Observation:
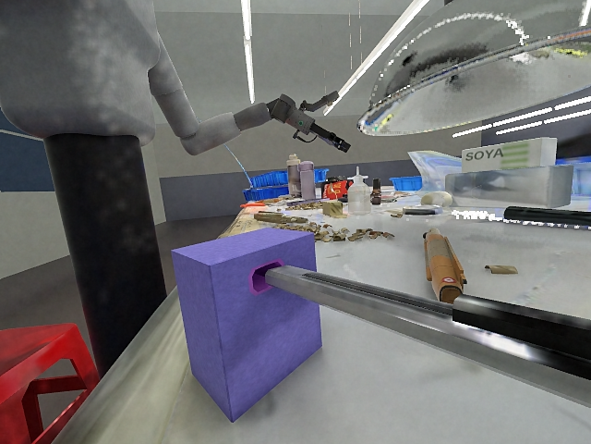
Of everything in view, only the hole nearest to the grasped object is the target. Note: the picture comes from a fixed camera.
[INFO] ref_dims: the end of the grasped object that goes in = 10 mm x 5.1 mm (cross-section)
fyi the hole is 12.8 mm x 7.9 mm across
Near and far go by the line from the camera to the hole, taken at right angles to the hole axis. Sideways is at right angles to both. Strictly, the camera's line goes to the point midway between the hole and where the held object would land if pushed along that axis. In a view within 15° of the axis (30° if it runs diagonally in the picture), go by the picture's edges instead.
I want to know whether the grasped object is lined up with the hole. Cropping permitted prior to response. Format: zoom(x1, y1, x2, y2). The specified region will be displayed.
zoom(220, 220, 390, 390)
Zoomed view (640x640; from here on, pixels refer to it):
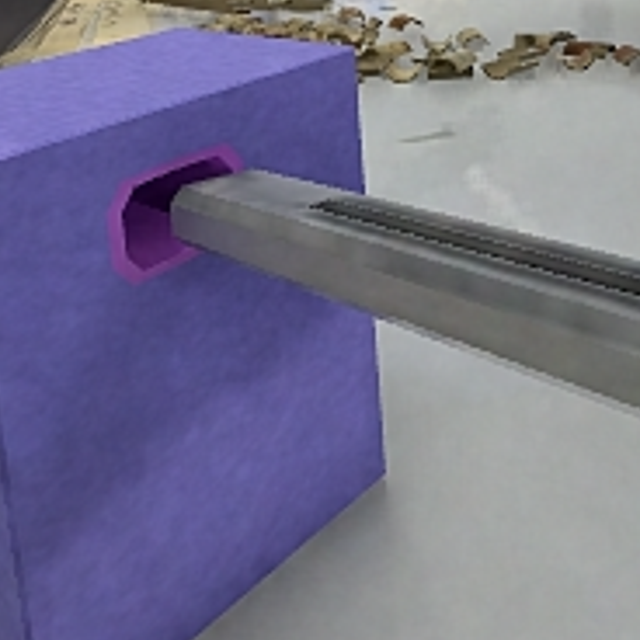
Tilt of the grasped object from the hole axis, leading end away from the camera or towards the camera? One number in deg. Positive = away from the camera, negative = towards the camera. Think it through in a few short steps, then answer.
If it were straight, the grasped object would be seen about 44° from end-on
It's seen about 38° from end-on
Its back end leans 44 - 38 = 6° towards the camera, so its leading end points away from the camera
Answer: 6
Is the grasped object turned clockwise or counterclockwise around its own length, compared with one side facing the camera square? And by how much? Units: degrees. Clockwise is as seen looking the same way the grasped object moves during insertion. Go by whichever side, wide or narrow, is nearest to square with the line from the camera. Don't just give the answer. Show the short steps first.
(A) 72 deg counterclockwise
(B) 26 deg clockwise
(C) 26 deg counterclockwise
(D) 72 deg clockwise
Across its leading end, its midline runs from [218, 177] to [222, 233]
Square to the camera, that would run from [228, 177] to [211, 234]
So it's rolled about 26° counterclockwise
Answer: C
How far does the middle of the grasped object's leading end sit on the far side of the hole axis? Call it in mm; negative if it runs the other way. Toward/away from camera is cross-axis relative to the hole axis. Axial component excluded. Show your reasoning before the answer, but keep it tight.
Leading end at [220, 205], hole at [181, 210]
Gap along the axis ≈ 5.5 mm
Pushed straight in, it lands at [180, 193]
Its miss has a component of 6.9 px towards the camera
Scale that way ≈ 8.25 px/mm
Offset = 6.9 / 8.25 = 0.8 mm
Answer: -0.8
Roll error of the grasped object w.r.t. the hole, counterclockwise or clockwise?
clockwise
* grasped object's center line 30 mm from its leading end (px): [508, 293]
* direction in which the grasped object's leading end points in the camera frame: [-0.64, -0.01, 0.77]
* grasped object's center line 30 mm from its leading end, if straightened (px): [533, 304]
